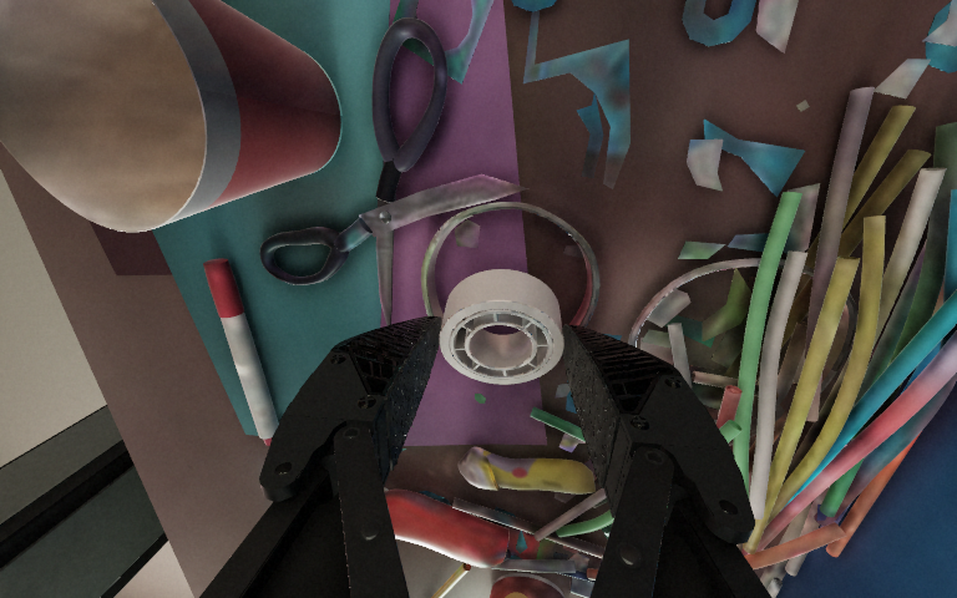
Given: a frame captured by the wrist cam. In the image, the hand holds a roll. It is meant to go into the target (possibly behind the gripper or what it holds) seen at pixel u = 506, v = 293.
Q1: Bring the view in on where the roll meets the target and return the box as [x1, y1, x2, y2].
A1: [300, 110, 650, 460]
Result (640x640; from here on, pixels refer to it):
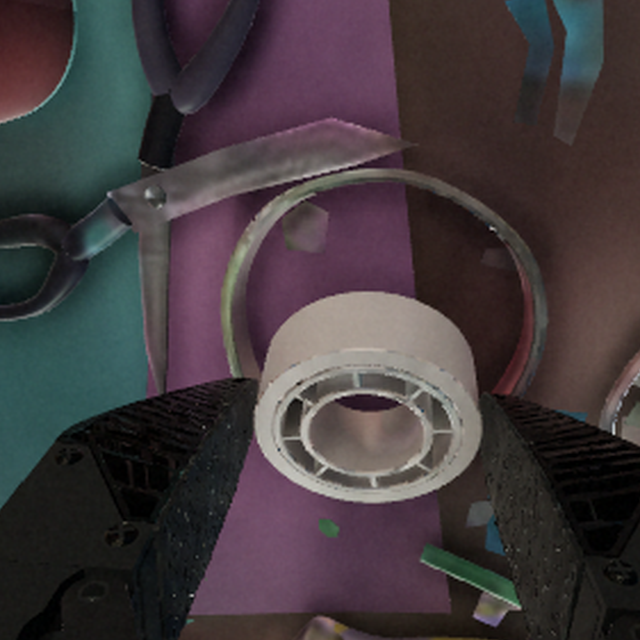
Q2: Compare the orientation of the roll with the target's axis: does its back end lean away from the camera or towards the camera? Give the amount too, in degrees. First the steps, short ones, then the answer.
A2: Leading end at (368, 374)
20 mm back along its center line: (366, 434)
If it were straight, that would be at (359, 412)
The difference has a component of 22.0 px away from the camera
At about 3.84 px/mm, that's 22.0 / 3.84 = 5.7 mm
Its back end leans asin(5.7 / 20) = 17° that way, so its leading end points towards the camera
=> 17 degrees away
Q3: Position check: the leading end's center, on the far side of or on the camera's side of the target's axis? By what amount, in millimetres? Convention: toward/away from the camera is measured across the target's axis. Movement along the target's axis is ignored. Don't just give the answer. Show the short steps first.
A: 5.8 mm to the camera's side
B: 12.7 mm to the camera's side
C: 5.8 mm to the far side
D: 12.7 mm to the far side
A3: Leading end at (368, 374), target at (376, 335)
Gap along the axis ≈ 12.3 mm
Pushed straight in, it lands at (373, 355)
Its miss has a component of 19.9 px away from the camera
Scale that way ≈ 3.44 px/mm
Offset = 19.9 / 3.44 = 5.8 mm
=> C
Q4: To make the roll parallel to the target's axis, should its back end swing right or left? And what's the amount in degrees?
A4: 8 degrees left
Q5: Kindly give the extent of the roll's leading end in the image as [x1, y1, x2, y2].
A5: [266, 290, 474, 442]
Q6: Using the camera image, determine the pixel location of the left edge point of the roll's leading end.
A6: (266, 358)
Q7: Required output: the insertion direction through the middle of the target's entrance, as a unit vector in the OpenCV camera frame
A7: [0.17, -0.38, 0.91]
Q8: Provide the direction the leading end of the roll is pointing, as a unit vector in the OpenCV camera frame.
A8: [0.08, -0.65, 0.75]
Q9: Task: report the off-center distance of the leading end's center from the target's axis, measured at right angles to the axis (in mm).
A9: 5.8
